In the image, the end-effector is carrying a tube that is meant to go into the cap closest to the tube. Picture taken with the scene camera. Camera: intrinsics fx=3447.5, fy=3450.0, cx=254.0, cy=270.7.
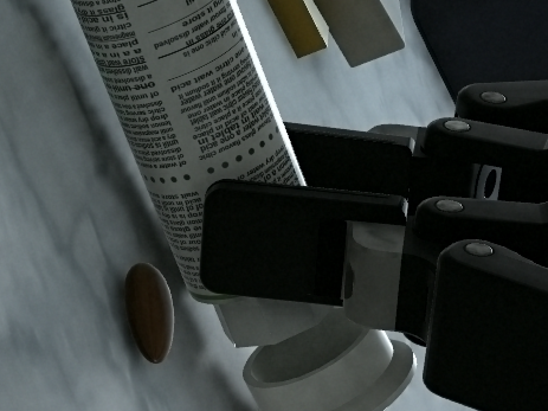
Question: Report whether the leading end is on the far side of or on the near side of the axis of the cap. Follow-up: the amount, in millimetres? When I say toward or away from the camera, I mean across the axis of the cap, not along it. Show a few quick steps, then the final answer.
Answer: Leading end at [281, 317], cap at [307, 344]
Gap along the axis ≈ 7.2 mm
Pushed straight in, it lands at [298, 347]
Its miss has a component of 2.1 px to the far side
Scale that way ≈ 2.01 px/mm
Offset = 2.1 / 2.01 = 1.0 mm
Answer: far side, 1.0 mm
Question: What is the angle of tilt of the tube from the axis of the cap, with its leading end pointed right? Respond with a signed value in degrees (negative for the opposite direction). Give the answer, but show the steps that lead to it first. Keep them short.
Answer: Leading end at [281, 317]
50 mm back along its center line: [191, 91]
If it were straight, that would be at [166, 103]
The difference has a component of 28.5 px right
At about 5.27 px/mm, that's 28.5 / 5.27 = 5.4 mm
Its tail end leans asin(5.4 / 50) = 6° that way, so its leading end points left
Answer: -6
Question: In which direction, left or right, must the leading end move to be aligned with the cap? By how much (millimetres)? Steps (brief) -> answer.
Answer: Leading end at [281, 317], cap at [307, 344]
Gap along the axis ≈ 7.2 mm
Pushed straight in, it lands at [298, 347]
Its miss has a component of 10.2 px left
Scale that way ≈ 5.11 px/mm
Offset = 10.2 / 5.11 = 2.0 mm
Answer: right, 2.0 mm
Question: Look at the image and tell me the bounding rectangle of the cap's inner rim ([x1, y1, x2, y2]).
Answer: [250, 307, 366, 382]
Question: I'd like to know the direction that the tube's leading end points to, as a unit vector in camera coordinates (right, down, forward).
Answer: [0.34, 0.86, 0.37]
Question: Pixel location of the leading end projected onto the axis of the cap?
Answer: [291, 314]
